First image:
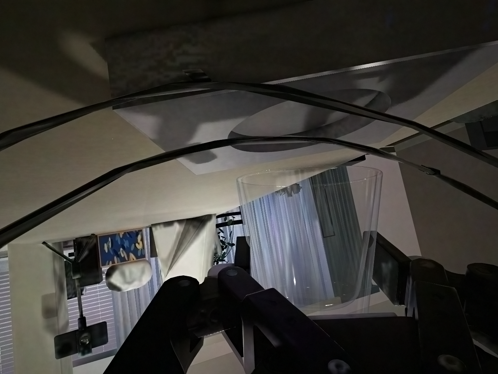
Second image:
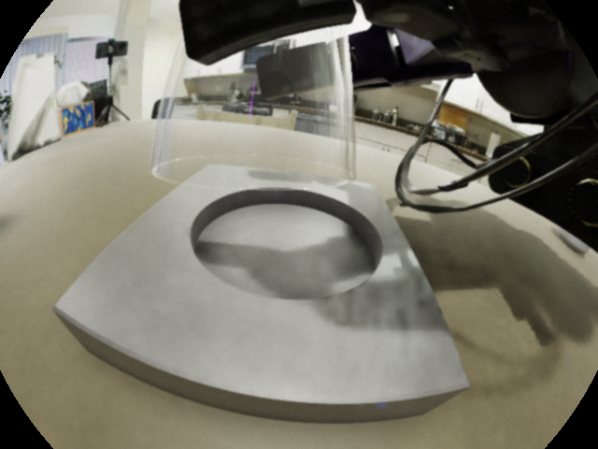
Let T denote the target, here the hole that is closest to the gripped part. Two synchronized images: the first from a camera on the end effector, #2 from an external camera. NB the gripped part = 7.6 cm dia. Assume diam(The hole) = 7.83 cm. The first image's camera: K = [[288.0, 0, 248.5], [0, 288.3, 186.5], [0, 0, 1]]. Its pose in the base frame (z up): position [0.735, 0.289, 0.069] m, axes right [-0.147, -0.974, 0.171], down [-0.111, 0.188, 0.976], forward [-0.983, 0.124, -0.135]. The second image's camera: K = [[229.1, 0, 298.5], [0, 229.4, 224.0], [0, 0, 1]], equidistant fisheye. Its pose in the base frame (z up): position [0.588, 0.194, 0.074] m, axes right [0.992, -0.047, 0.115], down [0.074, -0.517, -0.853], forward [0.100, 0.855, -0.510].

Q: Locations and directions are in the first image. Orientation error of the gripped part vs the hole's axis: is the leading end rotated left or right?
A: right

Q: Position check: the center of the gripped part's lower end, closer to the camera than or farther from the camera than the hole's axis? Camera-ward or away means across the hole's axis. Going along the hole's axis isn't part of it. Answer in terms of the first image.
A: farther

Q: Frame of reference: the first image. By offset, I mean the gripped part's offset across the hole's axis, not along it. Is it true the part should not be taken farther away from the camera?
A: Yes

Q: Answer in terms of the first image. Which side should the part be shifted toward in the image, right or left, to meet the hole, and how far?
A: Right, 4.9 mm

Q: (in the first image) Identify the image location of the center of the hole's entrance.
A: (305, 128)

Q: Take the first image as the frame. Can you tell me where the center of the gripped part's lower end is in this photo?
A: (305, 177)

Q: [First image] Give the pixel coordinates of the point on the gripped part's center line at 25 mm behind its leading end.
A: (307, 224)

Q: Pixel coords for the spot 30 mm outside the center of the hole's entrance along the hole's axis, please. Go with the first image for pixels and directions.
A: (317, 187)

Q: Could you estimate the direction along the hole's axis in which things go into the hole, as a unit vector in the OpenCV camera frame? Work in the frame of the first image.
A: [-0.17, -0.98, 0.14]

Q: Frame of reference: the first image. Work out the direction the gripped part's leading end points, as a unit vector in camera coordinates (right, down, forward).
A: [-0.03, -0.99, 0.11]

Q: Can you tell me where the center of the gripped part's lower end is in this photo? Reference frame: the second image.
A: (253, 165)

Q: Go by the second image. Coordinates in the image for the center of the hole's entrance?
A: (288, 224)

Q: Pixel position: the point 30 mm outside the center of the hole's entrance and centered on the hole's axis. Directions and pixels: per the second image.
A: (296, 151)

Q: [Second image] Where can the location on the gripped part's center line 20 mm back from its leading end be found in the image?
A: (257, 112)

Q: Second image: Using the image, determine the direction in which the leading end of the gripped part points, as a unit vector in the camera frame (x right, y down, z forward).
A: [-0.10, 0.92, 0.38]

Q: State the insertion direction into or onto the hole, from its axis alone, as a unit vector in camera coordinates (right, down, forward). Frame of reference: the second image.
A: [-0.11, 0.85, 0.51]

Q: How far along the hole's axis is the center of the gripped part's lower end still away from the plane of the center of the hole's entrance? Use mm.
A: 22.5 mm

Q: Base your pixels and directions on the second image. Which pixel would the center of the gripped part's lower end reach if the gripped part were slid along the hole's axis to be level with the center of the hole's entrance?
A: (251, 217)

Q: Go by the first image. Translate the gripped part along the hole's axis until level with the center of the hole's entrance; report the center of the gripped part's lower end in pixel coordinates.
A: (297, 138)
